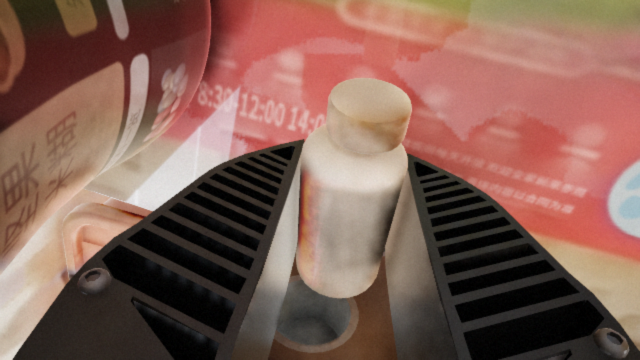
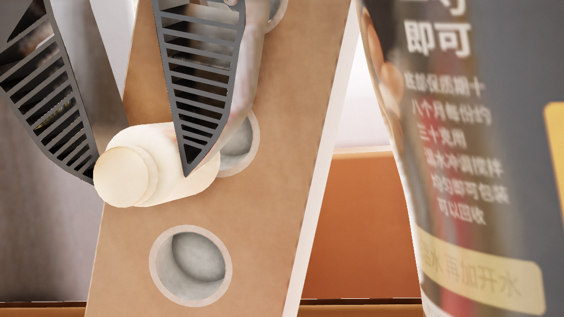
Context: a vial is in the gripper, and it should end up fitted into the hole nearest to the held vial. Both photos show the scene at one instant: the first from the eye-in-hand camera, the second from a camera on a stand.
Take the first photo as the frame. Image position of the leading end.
[336, 265]
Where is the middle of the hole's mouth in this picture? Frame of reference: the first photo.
[310, 309]
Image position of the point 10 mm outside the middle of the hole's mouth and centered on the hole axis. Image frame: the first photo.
[313, 282]
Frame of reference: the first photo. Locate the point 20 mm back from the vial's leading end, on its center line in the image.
[345, 211]
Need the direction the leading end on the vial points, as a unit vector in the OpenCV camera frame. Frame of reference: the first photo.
[-0.07, 0.73, 0.68]
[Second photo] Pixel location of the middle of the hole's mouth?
[215, 133]
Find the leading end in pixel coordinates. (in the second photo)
[186, 158]
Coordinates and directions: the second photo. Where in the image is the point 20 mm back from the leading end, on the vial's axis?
[162, 163]
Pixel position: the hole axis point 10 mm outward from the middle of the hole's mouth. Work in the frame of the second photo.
[206, 142]
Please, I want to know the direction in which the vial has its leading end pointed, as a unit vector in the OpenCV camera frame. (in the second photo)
[0.25, -0.06, 0.97]
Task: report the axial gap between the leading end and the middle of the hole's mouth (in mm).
14.8
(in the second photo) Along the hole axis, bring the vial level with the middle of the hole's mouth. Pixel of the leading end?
[201, 144]
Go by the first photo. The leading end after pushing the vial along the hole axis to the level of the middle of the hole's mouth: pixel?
[330, 305]
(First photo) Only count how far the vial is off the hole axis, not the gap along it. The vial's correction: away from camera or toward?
Toward the camera.
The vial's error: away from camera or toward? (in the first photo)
Away from the camera.
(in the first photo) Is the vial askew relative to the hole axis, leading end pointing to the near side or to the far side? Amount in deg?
11 degrees to the far side
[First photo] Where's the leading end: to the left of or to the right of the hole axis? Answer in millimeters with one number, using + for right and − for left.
5.0
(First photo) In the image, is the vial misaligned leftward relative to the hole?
No
